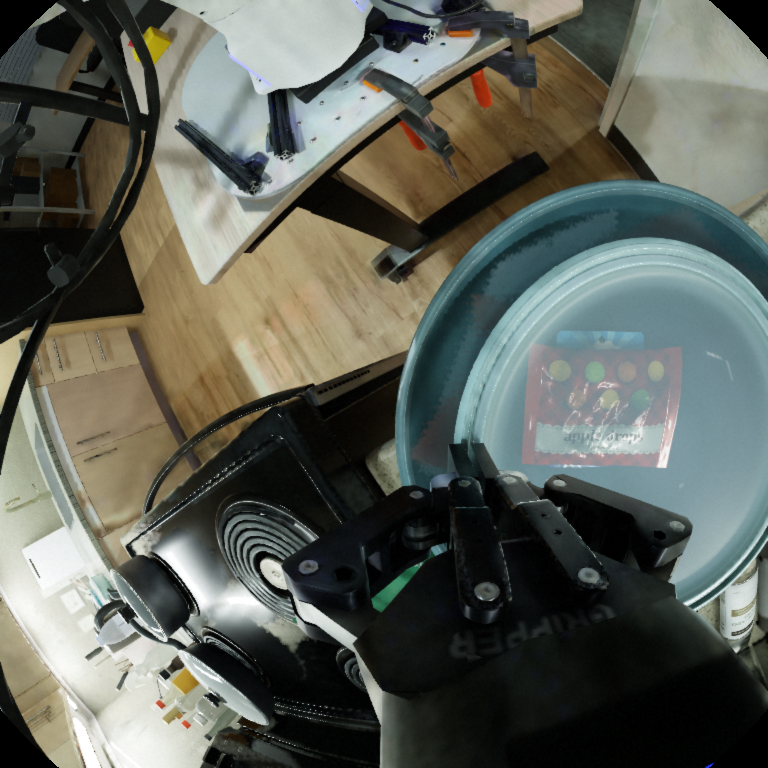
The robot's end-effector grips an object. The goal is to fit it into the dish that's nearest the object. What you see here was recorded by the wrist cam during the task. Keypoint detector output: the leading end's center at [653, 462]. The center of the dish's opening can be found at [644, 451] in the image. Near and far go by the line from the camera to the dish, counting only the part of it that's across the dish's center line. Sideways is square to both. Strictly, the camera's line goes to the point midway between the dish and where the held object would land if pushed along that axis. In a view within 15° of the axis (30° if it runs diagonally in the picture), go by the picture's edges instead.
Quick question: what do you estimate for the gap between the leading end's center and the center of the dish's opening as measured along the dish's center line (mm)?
15.0
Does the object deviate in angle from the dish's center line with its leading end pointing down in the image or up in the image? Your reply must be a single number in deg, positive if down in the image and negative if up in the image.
8
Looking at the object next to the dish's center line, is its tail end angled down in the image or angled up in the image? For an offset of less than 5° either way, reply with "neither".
up
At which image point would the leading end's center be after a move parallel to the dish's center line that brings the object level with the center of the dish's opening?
[644, 451]
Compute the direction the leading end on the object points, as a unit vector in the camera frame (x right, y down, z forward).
[0.37, -0.01, 0.93]
